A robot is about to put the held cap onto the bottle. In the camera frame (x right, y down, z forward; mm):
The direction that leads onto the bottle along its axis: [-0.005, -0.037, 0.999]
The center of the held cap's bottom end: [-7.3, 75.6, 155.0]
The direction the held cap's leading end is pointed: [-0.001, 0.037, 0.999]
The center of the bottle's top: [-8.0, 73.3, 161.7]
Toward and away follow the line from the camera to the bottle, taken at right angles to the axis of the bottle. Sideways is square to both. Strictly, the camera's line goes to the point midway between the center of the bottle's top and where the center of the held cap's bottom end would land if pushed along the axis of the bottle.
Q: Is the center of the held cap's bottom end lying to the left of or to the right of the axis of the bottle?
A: Right
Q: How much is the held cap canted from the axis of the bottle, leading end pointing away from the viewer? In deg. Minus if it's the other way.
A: 4.2
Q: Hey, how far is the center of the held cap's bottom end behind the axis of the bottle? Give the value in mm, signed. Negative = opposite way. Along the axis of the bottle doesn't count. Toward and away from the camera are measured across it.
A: 2.0
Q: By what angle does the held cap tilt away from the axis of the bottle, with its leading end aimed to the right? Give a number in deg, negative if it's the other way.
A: 0.6
